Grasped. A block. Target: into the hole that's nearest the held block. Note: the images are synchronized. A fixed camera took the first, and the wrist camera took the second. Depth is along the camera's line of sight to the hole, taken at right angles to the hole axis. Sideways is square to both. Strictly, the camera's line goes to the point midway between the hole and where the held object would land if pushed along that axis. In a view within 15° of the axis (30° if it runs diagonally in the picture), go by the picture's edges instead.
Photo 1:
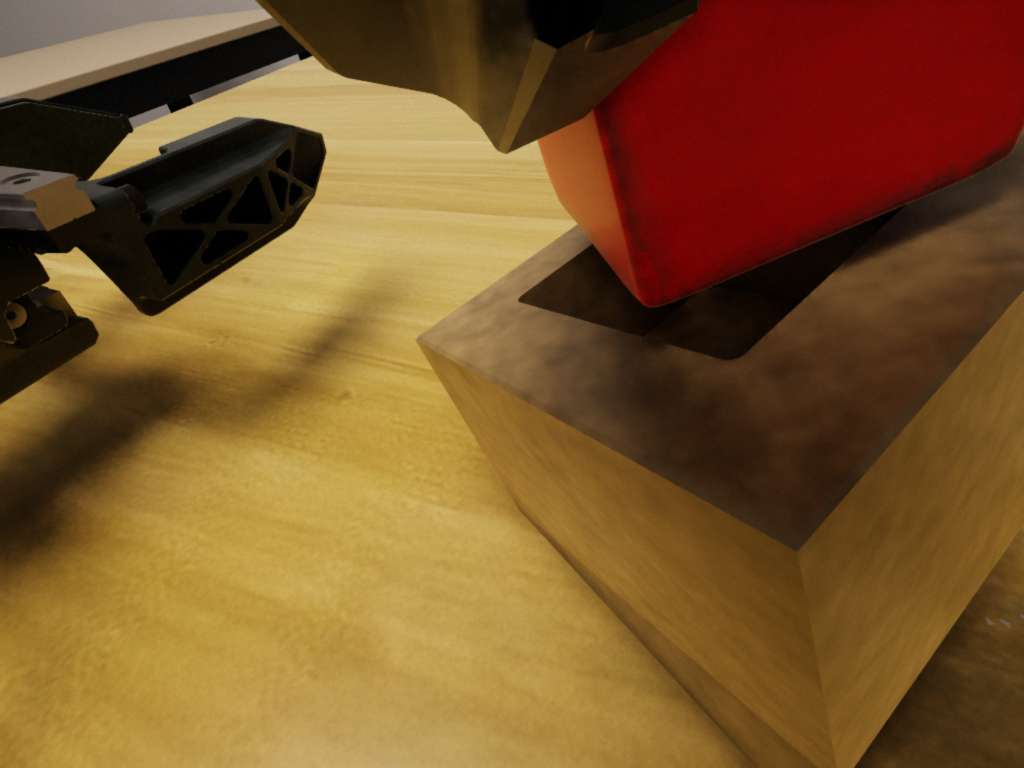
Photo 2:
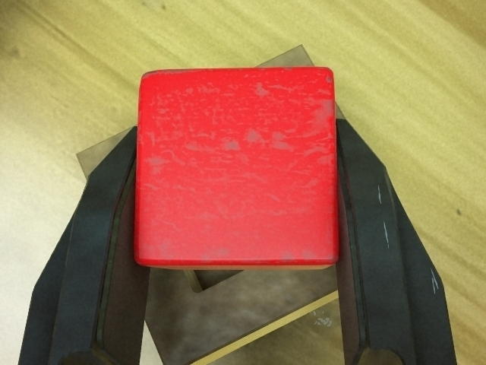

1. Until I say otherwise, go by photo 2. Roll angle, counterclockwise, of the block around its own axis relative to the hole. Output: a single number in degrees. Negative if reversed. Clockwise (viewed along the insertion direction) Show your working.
Across its leading end, its midline runs from [172, 194] to [322, 192]
Matched to the hole, that would run from [179, 227] to [314, 159]
So it's rolled about 26° clockwise
Final answer: -26
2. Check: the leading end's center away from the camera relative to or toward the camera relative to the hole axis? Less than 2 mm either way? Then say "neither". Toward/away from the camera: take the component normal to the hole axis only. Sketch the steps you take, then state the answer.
Photo 2: leading end at [247, 193], hole at [230, 194]
Photo 1: leading end at [731, 185], hole at [699, 243]
Let g be the gap along the axis, d the offset away from photo 2's camera, and s the offset to the right in photo 2
s ≈ 4.2 mm
In photo 2 it looks -1.6 mm out along the axis: 0.28 g + 0.96 d - 0.05 s = -1.6
In photo 1 it looks 6.1 mm out along the axis: 0.91 g + 0.31 d + 0.28 s = 6.1
Solving: g = 6.6 mm, d = -3.4 mm
Final answer: toward
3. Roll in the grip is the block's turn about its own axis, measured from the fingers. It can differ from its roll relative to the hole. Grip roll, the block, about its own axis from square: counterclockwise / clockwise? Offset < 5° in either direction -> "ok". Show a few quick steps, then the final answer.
Across its leading end, its midline runs from [172, 194] to [322, 192]
Square in the fingers, that would run from [172, 195] to [322, 191]
So it's rolled about 1° clockwise
Final answer: ok
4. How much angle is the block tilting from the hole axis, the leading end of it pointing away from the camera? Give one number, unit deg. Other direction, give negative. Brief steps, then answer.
If it were straight, the block would be seen about 16° from end-on
It's seen about 9° from end-on
Its back end leans 16 - 9 = 7° toward the camera, so its leading end points away from the camera
Final answer: +7
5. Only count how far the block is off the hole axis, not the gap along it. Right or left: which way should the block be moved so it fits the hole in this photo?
left
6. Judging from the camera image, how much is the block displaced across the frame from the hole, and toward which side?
4.2 mm toward the right
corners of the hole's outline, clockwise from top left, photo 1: [514, 300], [680, 179], [945, 168], [734, 363]
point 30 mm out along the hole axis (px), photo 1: [645, 6]
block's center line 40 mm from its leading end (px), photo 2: [235, 162]
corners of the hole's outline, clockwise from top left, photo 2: [135, 164], [264, 101], [332, 226], [194, 295]
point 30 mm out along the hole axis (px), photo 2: [215, 161]
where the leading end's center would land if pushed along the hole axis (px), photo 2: [249, 199]
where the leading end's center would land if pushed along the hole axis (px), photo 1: [739, 231]
